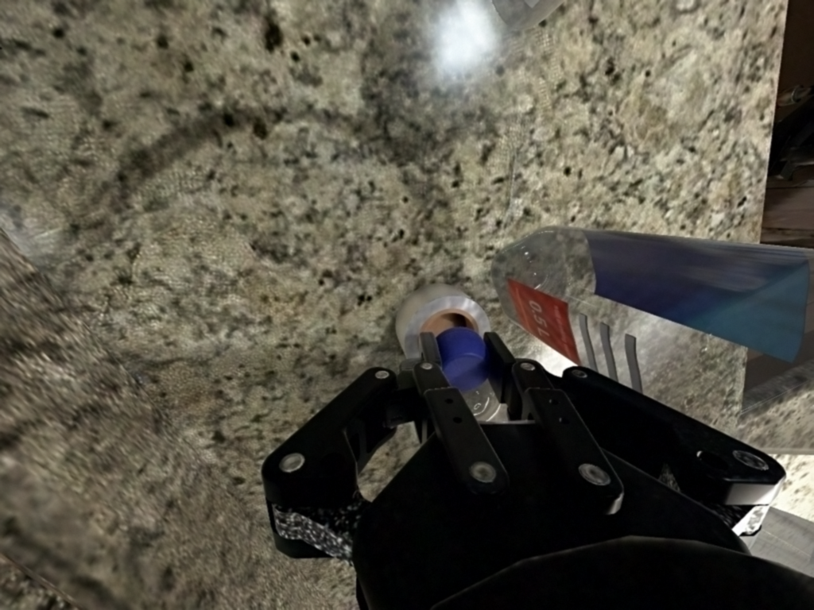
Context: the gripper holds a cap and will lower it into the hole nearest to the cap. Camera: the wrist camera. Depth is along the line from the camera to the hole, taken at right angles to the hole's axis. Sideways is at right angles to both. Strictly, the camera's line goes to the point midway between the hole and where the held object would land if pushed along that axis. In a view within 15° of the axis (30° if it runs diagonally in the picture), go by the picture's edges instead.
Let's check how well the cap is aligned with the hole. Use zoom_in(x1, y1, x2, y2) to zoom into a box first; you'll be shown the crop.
zoom_in(410, 290, 510, 390)
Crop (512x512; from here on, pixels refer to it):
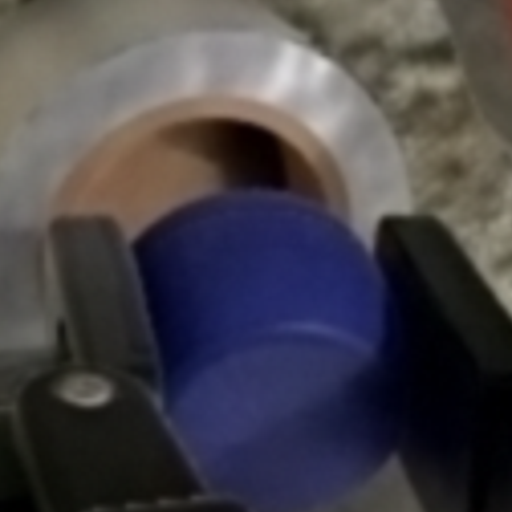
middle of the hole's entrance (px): [197, 252]
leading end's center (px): [236, 293]
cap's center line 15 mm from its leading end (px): [263, 383]
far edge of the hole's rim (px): [272, 344]
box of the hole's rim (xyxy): [58, 117, 330, 379]
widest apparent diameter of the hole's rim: 287 px
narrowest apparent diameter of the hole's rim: 245 px
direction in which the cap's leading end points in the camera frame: [-0.04, -0.50, 0.87]
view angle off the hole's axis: 32°
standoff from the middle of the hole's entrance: 14.8 mm
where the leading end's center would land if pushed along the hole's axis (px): [192, 238]
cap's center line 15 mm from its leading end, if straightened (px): [290, 358]
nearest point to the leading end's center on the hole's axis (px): [242, 307]
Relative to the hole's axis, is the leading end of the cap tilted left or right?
right
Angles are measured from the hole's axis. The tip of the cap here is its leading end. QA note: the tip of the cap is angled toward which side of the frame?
Right
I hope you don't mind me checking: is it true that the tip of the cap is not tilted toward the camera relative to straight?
No
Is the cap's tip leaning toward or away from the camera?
It's leaning toward the camera.
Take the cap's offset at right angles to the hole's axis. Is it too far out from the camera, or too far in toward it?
Too far in toward the camera, 1.9 mm.
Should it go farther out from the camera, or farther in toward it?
Farther out from the camera, 1.9 mm.
